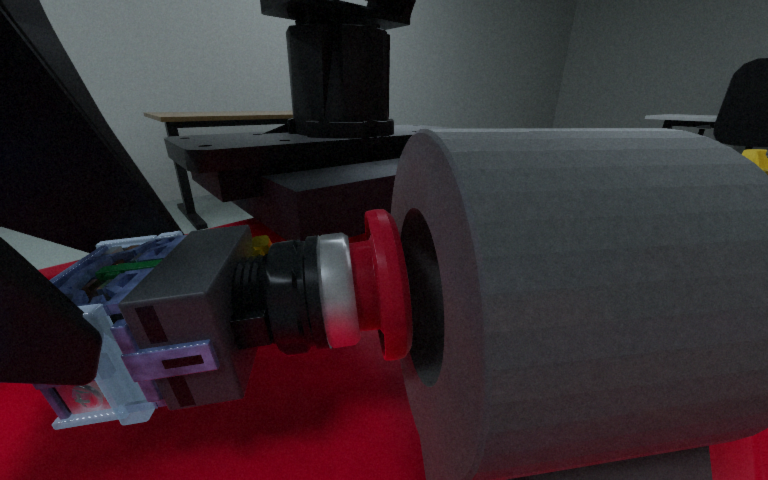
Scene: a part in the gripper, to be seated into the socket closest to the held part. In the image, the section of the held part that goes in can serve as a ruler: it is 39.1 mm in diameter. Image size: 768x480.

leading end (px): (403, 280)
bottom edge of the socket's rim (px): (423, 383)
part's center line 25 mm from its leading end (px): (309, 292)
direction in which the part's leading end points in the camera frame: [0.99, -0.12, 0.10]
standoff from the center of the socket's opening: 0.9 mm
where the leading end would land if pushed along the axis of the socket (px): (406, 279)
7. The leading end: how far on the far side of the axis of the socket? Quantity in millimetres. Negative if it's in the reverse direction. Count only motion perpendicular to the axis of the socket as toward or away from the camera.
9.5
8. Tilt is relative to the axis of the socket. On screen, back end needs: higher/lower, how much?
Higher, 4°
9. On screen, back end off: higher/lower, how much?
Lower, 4°
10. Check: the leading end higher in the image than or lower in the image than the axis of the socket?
higher
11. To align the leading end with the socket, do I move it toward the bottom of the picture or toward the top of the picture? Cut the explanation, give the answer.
down
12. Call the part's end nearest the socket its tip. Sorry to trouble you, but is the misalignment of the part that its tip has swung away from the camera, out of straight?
No
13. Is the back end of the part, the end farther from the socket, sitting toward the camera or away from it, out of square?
Away from it
